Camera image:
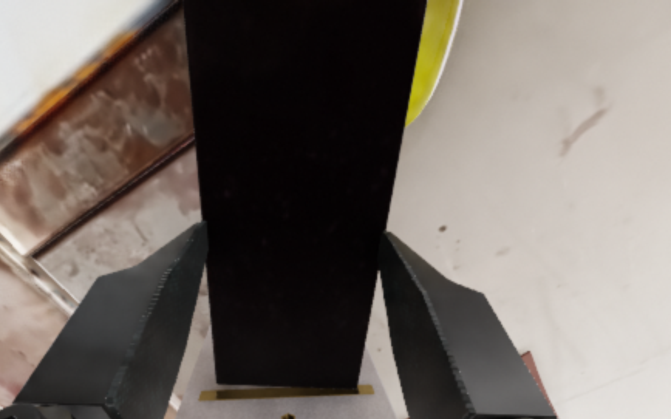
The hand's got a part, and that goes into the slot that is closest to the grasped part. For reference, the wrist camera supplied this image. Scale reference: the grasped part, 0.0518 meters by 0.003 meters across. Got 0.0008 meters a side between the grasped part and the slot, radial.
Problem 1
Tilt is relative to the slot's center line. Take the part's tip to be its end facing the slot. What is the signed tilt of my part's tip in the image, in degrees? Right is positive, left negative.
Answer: -3°
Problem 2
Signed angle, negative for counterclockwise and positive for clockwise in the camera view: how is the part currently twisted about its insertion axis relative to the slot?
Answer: 2°
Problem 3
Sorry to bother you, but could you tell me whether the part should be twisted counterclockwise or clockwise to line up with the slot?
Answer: Counterclockwise
